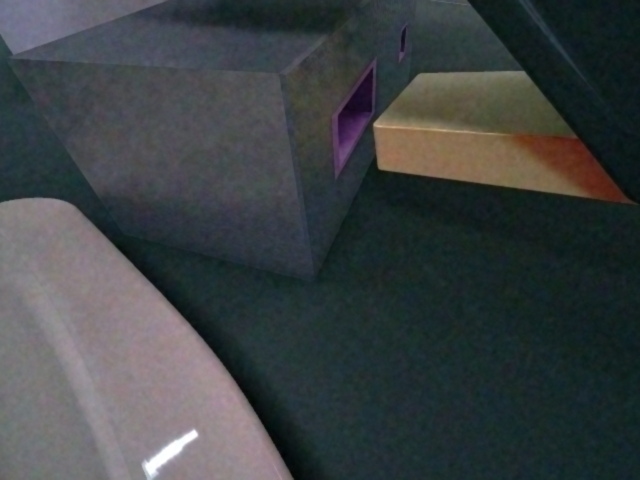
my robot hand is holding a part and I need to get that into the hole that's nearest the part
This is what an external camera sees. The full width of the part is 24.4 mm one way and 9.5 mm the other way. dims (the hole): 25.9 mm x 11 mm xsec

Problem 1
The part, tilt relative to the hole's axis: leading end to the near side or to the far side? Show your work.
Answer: If it were straight, the part would be seen about 82° from end-on
It's seen about 68° from end-on
Its tail end leans 82 - 68 = 14° to the near side, so its leading end points to the far side
Final answer: Far side

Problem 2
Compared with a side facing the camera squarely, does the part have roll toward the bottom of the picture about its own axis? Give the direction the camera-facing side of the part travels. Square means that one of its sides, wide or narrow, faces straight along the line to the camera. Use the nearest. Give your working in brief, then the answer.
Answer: Across its leading end, its midline runs from [397, 96] to [399, 139]
Square to the camera, that would run from [401, 94] to [395, 142]
So it's rolled about 27° toward the bottom of the picture
Final answer: Yes

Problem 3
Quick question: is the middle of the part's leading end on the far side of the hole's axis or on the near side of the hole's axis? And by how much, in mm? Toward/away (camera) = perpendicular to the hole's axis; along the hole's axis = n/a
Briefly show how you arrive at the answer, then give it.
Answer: Leading end at [398, 119], hole at [357, 113]
Gap along the axis ≈ 9.0 mm
Pushed straight in, it lands at [357, 115]
Its miss has a component of 0.3 px to the far side
Scale that way ≈ 1.16 px/mm
Offset = 0.3 / 1.16 = 0.3 mm
Final answer: Far side, 0.3 mm

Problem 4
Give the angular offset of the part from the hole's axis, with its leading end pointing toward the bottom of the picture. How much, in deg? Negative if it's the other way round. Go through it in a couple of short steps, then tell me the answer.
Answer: Leading end at [398, 119]
20 mm back along its center line: [502, 124]
If it were straight, that would be at [501, 128]
The difference has a component of 4.2 px toward the top of the picture
At about 5.78 px/mm, that's 4.2 / 5.78 = 0.7 mm
Its tail end leans asin(0.7 / 20) = 2° that way, so its leading end points toward the bottom of the picture
Final answer: 2
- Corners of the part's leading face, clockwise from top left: [418, 72], [419, 114], [376, 169], [370, 125]
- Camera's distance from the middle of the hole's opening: 8.0 cm
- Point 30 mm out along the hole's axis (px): [508, 127]
